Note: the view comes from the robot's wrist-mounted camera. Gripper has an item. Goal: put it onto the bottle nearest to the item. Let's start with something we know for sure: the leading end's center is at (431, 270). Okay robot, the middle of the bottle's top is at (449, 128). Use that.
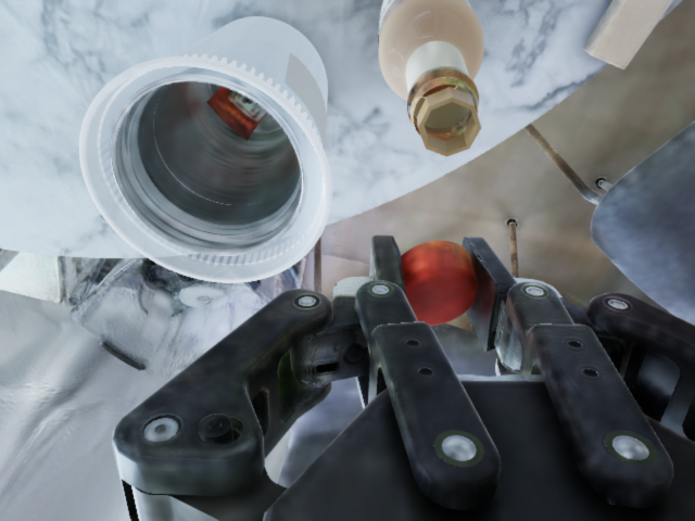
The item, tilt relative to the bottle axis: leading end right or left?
left
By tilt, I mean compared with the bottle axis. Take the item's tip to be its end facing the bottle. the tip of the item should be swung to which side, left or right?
right
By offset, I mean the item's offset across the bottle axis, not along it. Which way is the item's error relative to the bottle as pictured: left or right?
Left
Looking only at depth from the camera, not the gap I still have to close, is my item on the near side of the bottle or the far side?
It's on the far side.
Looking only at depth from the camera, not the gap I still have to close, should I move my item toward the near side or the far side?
Toward the near side.
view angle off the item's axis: 42 deg
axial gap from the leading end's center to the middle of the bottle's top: 38.4 mm
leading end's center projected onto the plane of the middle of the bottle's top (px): (424, 206)
